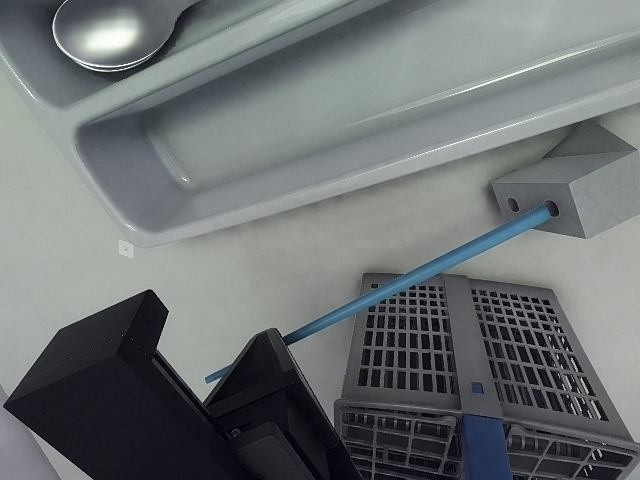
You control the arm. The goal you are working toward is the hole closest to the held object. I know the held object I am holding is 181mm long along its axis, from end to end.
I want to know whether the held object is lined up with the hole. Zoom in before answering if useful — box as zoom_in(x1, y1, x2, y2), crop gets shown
zoom_in(480, 160, 580, 260)
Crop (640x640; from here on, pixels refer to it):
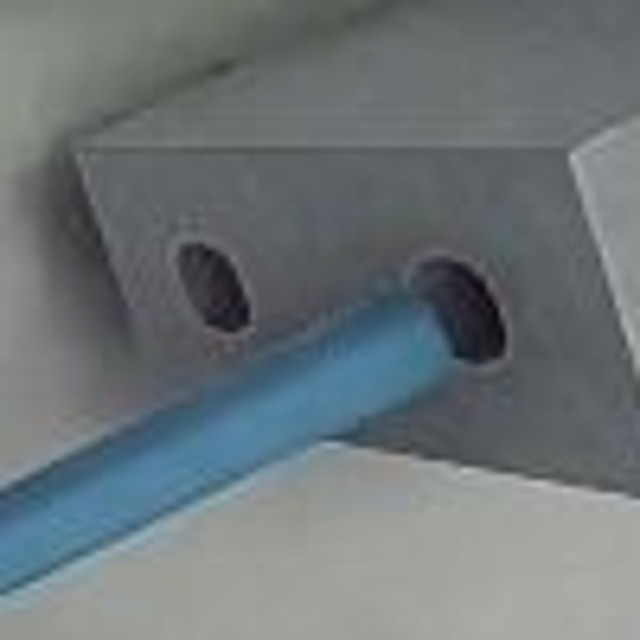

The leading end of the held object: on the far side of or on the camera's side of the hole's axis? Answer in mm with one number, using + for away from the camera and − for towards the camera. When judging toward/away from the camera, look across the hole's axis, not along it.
-1.9

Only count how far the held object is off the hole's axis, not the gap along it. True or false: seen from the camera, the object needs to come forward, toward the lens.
False
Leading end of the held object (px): (420, 333)
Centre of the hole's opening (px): (458, 310)
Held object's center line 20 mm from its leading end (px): (187, 449)
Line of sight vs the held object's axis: 59°
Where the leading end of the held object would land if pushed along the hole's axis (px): (474, 307)
